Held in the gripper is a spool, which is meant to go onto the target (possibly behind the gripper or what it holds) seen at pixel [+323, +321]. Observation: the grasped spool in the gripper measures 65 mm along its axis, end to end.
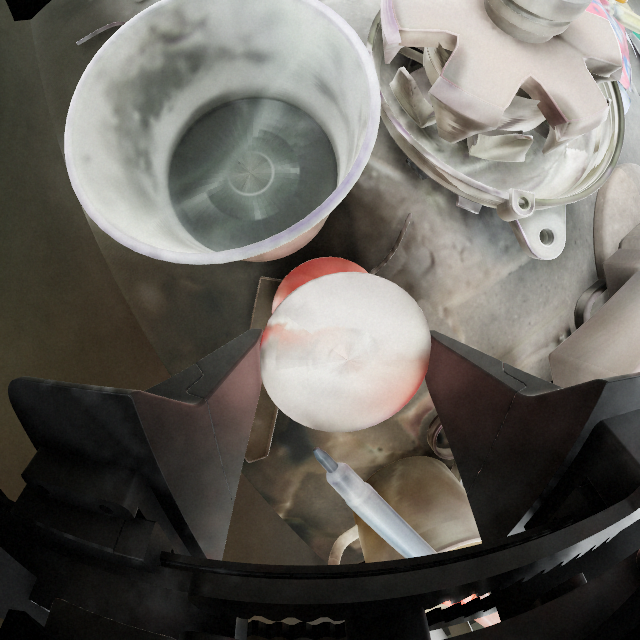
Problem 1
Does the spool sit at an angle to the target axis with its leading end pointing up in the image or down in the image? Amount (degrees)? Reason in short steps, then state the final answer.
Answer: Leading end at (327, 311)
50 mm back along its center line: (339, 344)
If it were straight, that would be at (341, 331)
The difference has a component of 12.8 px down in the image
At about 2.73 px/mm, that's 12.8 / 2.73 = 4.7 mm
Its rear end leans asin(4.7 / 50) = 5° that way, so its leading end points up in the image
Answer: Up, 5°
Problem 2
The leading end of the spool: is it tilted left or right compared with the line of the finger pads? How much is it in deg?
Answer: Left, 1°
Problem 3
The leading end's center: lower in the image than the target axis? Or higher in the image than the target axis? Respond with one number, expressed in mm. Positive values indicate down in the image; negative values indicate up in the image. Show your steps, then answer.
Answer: Leading end at (327, 311), target at (323, 321)
Gap along the axis ≈ 8.4 mm
Pushed straight on, it lands at (326, 309)
Its miss has a component of 12.5 px up in the image
Scale that way ≈ 1.85 px/mm
Offset = 12.5 / 1.85 = 6.8 mm
Answer: -6.8
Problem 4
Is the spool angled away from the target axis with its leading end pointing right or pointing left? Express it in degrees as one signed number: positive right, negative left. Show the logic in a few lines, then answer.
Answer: Leading end at (327, 311)
50 mm back along its center line: (339, 344)
If it were straight, that would be at (341, 331)
The difference has a component of 2.1 px left
At about 2.77 px/mm, that's 2.1 / 2.77 = 0.8 mm
Its rear end leans asin(0.8 / 50) = 1° that way, so its leading end points right
Answer: 1
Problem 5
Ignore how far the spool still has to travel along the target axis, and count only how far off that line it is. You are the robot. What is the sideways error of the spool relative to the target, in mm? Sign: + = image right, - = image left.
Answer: +1.2 mm
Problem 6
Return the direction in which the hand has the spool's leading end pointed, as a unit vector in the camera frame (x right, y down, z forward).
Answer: [-0.06, -0.26, 0.96]
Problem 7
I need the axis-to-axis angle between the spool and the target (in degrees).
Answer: 5°
